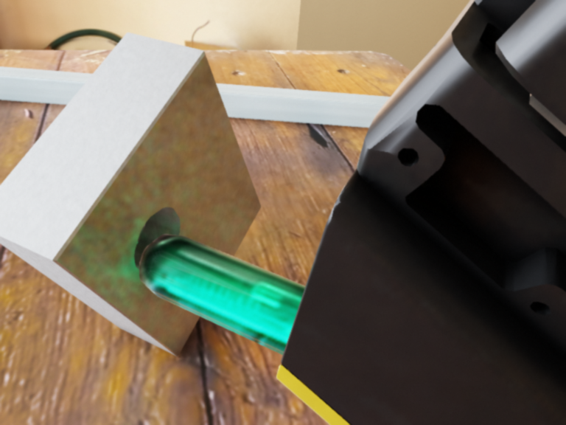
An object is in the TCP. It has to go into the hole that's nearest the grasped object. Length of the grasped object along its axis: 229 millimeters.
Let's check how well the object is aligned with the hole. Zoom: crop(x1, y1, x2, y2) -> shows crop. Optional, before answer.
crop(80, 150, 310, 380)
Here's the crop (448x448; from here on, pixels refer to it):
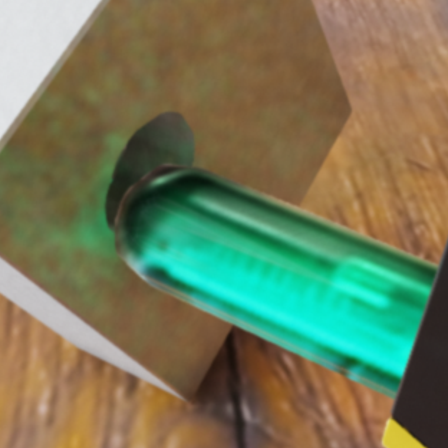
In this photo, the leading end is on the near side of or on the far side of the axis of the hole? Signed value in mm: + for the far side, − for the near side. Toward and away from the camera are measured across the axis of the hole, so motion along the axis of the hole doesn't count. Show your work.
Leading end at (134, 207), hole at (152, 177)
Gap along the axis ≈ 1.2 mm
Pushed straight in, it lands at (127, 204)
Its miss has a component of 11.6 px to the near side
Scale that way ≈ 3.55 px/mm
Offset = 11.6 / 3.55 = 3.3 mm
So: -3.3
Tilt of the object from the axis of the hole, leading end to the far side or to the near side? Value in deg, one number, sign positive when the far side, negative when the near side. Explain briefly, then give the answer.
Leading end at (134, 207)
30 mm back along its center line: (307, 284)
If it were straight, that would be at (306, 280)
The difference has a component of 2.5 px to the far side
At about 2.58 px/mm, that's 2.5 / 2.58 = 1.0 mm
Its tail end leans asin(1.0 / 30) = 2° that way, so its leading end points to the near side
So: -2
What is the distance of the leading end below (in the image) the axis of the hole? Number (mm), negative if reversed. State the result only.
5.1
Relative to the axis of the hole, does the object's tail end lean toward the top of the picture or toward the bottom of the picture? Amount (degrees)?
1 degree down
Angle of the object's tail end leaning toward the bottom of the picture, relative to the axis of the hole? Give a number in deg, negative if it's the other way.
1
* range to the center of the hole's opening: 15.5 cm
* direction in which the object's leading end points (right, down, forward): [-0.89, -0.33, 0.31]
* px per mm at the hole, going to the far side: 3.5
